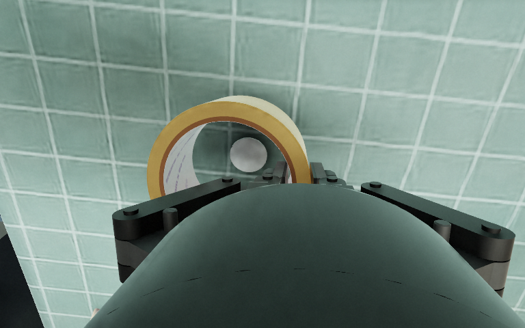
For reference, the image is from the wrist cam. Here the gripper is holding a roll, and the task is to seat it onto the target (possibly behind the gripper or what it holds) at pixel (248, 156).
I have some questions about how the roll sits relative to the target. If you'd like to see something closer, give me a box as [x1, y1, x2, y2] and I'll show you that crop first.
[160, 80, 340, 260]
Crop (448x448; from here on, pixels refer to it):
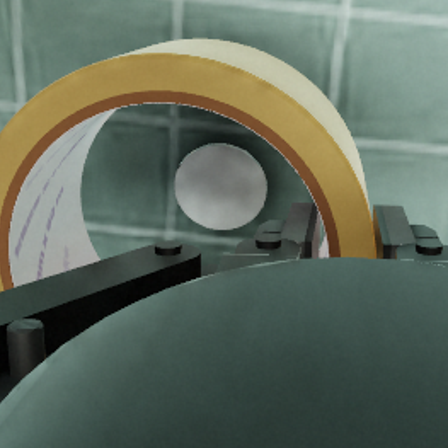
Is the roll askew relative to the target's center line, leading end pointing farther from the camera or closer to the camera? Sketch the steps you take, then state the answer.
Leading end at [203, 203]
30 mm back along its center line: [185, 233]
If it were straight, that would be at [189, 252]
The difference has a component of 16.8 px closer to the camera
At about 3.38 px/mm, that's 16.8 / 3.38 = 5.0 mm
Its tail end leans asin(5.0 / 30) = 10° that way, so its leading end points farther from the camera
Final answer: farther
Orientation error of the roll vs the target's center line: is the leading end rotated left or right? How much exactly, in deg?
4 deg right
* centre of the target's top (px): [219, 192]
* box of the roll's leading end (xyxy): [46, 39, 364, 350]
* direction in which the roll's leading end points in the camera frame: [0.09, -0.27, 0.96]
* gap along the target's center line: 11.5 mm
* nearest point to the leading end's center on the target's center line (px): [215, 208]
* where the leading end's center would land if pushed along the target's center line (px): [207, 187]
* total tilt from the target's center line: 11 deg
